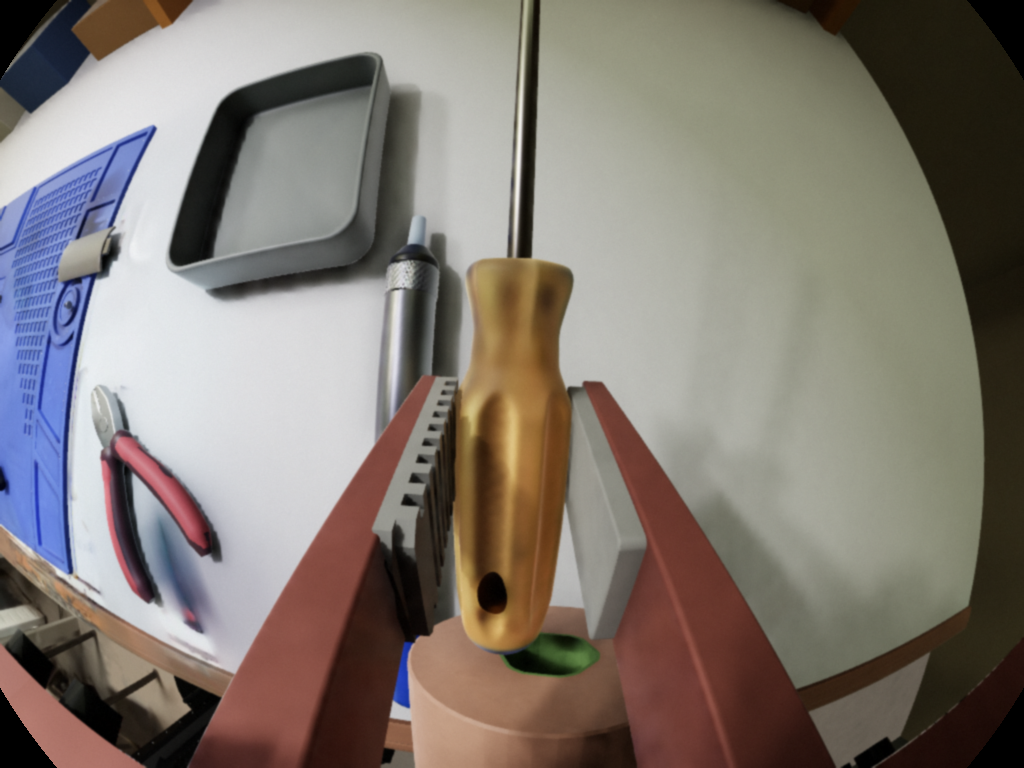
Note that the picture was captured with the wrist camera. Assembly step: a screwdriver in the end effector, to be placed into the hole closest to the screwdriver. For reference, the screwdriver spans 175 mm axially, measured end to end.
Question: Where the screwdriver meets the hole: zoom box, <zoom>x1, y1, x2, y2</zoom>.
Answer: <zoom>240, 268, 740, 768</zoom>
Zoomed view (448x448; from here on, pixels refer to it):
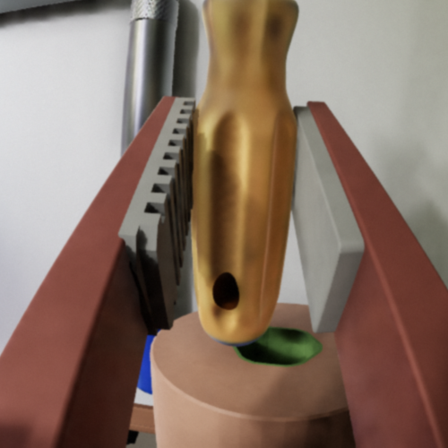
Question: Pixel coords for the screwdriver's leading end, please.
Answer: (234, 331)
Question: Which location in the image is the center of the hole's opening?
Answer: (276, 344)
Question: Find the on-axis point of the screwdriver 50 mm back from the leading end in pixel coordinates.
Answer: (243, 136)
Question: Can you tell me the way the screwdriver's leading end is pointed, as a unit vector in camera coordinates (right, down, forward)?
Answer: [-0.05, 0.99, 0.13]
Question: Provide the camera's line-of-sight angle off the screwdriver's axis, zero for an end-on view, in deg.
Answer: 46.9 degrees
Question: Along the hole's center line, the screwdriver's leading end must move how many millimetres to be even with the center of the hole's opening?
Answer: 5.3 mm
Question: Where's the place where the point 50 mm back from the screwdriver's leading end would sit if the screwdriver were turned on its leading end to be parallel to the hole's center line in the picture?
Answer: (240, 131)
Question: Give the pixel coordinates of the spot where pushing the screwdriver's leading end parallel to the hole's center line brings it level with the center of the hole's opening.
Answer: (233, 349)
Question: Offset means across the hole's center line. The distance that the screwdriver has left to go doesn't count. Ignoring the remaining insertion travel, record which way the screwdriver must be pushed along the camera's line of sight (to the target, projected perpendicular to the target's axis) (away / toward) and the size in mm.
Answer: Away, 3.7 mm
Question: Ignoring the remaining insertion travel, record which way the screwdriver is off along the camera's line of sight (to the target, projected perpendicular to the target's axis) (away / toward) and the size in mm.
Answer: Toward, 3.7 mm
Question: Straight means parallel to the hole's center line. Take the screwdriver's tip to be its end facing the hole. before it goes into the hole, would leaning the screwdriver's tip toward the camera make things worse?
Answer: no
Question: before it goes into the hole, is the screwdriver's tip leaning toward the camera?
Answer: no
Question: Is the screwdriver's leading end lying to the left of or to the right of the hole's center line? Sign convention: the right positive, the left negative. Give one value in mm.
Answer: -10.7
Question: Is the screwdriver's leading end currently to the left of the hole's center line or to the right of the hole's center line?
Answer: Left
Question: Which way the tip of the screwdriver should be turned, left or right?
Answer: It should be turned to the right.
